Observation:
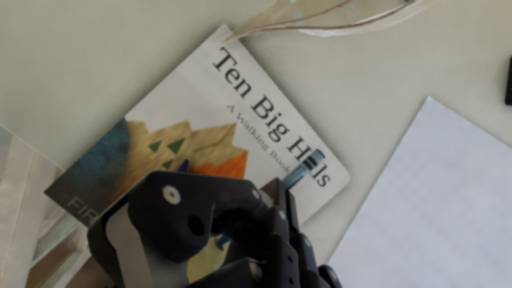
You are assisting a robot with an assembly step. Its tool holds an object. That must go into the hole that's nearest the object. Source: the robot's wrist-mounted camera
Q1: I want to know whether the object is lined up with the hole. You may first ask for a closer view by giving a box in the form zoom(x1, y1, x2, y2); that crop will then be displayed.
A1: zoom(160, 188, 260, 288)
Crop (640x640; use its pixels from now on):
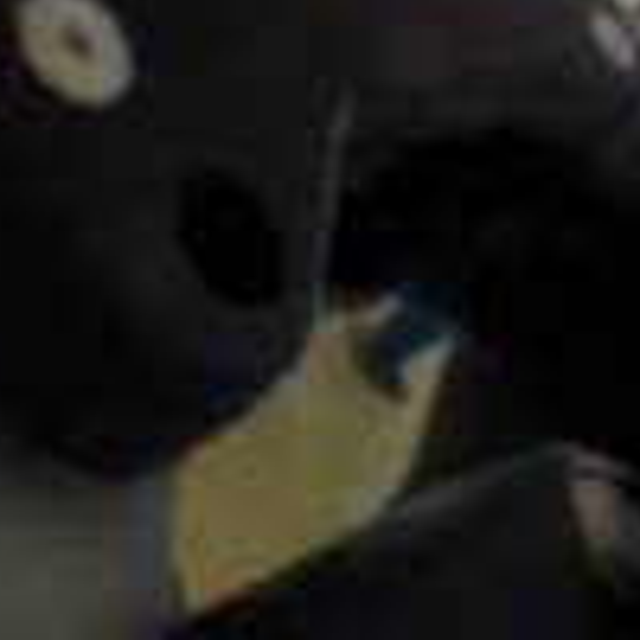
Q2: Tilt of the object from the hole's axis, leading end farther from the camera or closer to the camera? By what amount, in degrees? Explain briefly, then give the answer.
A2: If it were straight, the object would be seen about 67° from end-on
It's seen about 70° from end-on
Its back end leans 70 - 67 = 3° farther from the camera, so its leading end points closer to the camera
Answer: 3° closer
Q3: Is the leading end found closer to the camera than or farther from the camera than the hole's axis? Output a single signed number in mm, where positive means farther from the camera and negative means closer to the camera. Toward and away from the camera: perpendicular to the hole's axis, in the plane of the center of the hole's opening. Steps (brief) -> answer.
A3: Leading end at [368, 365], hole at [375, 360]
Gap along the axis ≈ 1.5 mm
Pushed straight in, it lands at [357, 375]
Its miss has a component of 23.9 px closer to the camera
Scale that way ≈ 3.98 px/mm
Offset = 23.9 / 3.98 = 6.0 mm
Answer: -6.0
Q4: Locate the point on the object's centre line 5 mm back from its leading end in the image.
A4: [405, 332]
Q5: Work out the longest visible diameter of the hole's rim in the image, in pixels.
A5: 98
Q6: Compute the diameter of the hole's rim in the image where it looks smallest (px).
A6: 38
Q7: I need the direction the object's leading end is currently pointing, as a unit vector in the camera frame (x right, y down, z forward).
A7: [-0.75, 0.66, -0.02]
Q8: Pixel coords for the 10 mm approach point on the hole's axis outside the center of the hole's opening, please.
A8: [447, 300]
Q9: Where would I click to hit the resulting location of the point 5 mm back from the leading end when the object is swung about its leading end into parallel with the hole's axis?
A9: [405, 334]
